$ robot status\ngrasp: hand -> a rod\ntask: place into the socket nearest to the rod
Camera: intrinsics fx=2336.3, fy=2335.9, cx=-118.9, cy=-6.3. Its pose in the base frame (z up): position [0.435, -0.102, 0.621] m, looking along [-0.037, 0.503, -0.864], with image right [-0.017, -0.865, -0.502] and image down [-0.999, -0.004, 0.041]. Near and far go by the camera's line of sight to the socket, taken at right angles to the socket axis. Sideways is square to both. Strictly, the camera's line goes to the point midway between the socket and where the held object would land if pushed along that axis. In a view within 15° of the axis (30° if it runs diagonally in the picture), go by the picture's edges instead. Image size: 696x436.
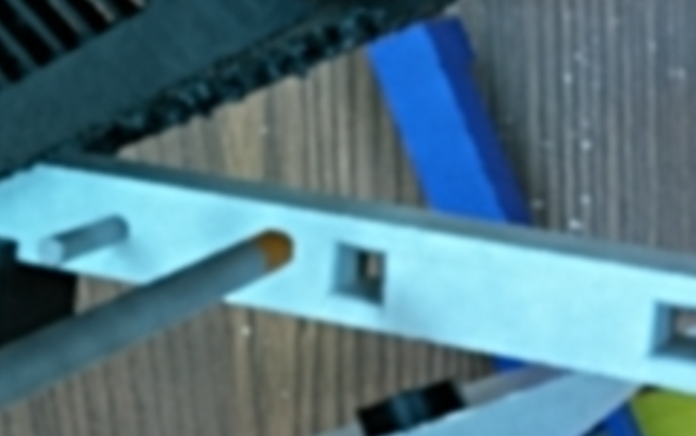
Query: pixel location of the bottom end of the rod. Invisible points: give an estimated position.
[285, 243]

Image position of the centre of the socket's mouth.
[357, 273]

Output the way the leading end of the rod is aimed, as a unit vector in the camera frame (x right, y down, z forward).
[0.49, -0.07, 0.87]

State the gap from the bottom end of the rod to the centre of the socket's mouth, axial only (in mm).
12.6 mm

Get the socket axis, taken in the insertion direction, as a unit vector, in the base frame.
[0.00, 0.00, -1.00]

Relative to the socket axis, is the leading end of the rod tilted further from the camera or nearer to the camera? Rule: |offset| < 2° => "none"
none

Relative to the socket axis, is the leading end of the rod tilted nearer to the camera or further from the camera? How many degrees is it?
0°

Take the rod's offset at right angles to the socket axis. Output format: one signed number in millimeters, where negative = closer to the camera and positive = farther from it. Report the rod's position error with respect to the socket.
2.3

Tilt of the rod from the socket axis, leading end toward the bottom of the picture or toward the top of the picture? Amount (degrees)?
up, 2°

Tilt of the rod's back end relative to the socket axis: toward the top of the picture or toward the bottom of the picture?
down

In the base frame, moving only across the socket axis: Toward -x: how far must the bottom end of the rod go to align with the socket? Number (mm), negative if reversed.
5.3
